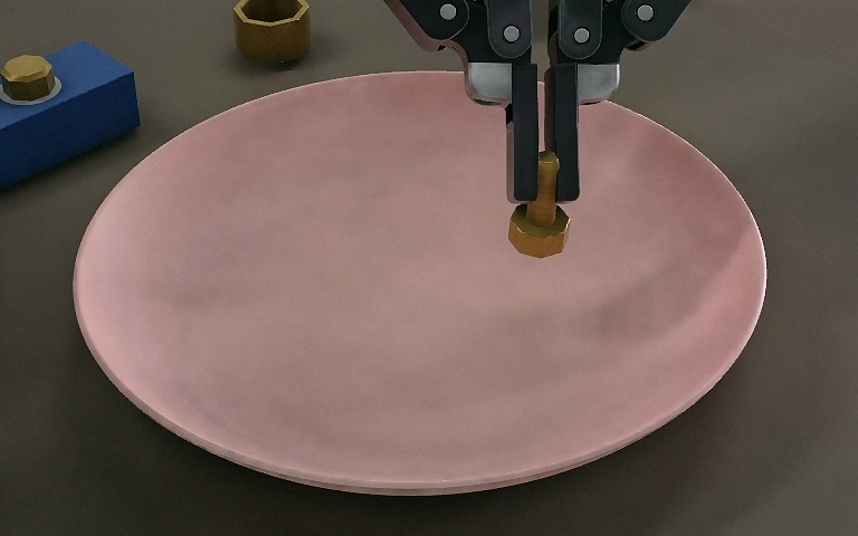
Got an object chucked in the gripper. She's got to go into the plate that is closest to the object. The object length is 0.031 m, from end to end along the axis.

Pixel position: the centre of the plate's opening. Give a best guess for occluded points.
(416, 248)
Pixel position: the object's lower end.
(537, 242)
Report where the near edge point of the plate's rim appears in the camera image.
(405, 480)
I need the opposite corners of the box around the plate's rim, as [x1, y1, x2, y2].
[79, 77, 754, 478]
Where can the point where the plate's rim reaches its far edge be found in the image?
(425, 76)
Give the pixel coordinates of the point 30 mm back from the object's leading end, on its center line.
(546, 159)
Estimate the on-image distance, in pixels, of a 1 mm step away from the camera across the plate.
2.1
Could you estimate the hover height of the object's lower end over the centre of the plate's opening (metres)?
0.003 m
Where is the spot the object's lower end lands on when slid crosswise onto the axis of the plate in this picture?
(416, 240)
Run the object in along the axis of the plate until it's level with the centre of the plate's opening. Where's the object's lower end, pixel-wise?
(537, 250)
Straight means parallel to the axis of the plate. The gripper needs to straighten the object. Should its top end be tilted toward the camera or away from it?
away
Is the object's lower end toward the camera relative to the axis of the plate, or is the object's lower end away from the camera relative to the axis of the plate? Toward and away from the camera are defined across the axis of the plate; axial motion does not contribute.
Toward
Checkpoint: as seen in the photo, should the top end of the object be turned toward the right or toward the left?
left
